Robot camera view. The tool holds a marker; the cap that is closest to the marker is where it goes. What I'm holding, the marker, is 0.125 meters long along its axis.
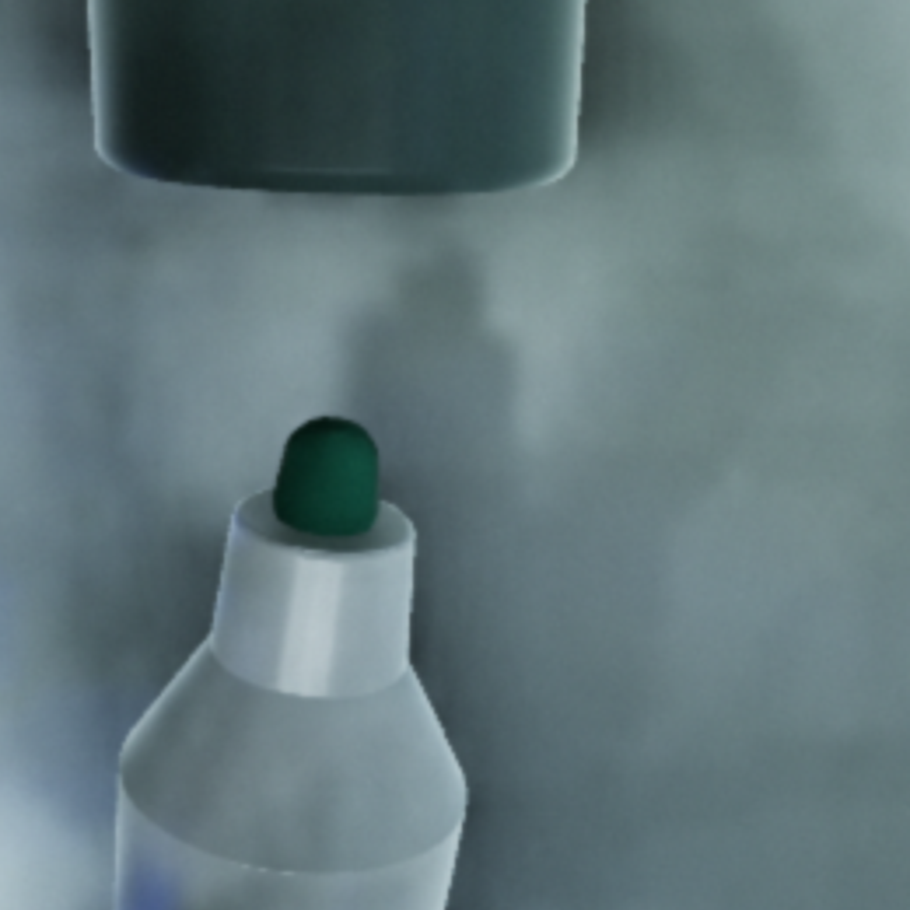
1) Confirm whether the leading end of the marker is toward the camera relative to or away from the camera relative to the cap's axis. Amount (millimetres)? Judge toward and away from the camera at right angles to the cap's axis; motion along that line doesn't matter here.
toward, 2.7 mm
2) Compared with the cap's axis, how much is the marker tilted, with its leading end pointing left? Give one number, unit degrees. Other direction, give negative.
-5
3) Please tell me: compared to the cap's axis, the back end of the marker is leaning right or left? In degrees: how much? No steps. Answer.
left, 5°
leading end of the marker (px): (335, 421)
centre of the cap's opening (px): (335, 154)
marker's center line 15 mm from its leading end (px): (296, 750)
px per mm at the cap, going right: 27.9
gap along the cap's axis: 10.0 mm
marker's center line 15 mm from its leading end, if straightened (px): (327, 753)
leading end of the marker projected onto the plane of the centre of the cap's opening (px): (340, 166)
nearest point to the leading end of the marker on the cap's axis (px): (331, 399)
